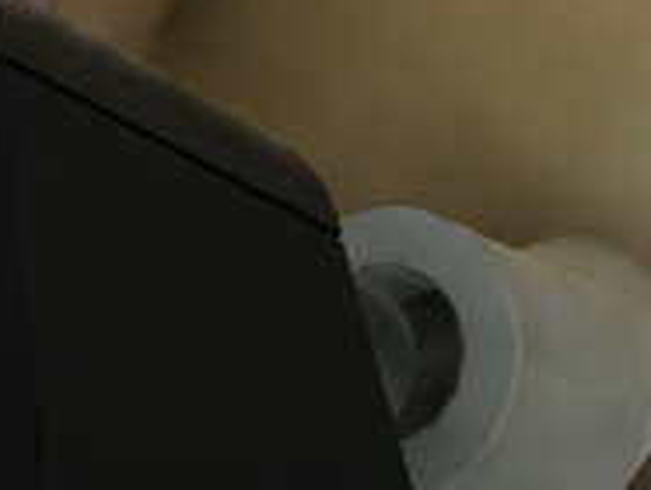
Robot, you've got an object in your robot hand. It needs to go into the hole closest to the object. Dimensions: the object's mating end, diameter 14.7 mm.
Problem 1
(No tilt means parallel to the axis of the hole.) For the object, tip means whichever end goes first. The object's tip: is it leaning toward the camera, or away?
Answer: toward
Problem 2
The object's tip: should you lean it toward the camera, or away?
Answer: away
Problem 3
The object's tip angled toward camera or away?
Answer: toward
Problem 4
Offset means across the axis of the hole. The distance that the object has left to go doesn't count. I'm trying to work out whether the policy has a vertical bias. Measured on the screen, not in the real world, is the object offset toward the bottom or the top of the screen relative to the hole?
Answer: Bottom
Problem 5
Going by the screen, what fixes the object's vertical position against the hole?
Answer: Bring it higher
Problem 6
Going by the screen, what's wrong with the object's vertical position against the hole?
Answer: It's low
